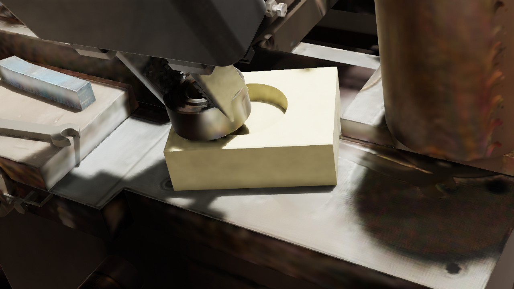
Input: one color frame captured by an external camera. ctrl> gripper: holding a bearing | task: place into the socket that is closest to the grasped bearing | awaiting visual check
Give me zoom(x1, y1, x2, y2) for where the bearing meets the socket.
zoom(110, 0, 380, 270)
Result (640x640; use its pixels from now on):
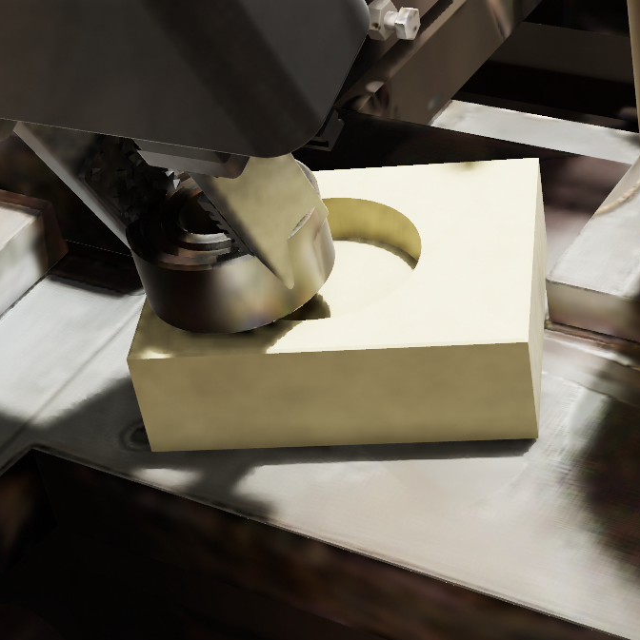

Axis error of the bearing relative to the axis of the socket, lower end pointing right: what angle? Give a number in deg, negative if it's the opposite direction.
4

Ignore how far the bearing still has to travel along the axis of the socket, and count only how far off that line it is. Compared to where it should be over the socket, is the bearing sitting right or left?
left

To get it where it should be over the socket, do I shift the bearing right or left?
right

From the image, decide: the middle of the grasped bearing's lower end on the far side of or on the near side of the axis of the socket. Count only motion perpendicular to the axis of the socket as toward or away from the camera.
Near side

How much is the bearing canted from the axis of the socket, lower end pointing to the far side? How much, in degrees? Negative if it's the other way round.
1

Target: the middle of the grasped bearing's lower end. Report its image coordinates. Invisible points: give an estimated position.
(241, 273)

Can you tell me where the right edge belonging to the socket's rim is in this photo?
(420, 235)

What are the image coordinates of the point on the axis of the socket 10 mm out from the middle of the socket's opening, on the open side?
(312, 225)

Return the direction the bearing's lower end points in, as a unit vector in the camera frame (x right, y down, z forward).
[0.20, 0.76, 0.62]

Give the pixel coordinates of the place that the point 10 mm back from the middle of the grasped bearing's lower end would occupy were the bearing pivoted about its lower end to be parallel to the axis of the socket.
(234, 242)

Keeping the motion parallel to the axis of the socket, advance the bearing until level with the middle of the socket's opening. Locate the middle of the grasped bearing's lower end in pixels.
(243, 283)

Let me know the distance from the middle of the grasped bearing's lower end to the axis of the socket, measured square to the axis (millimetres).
21 mm
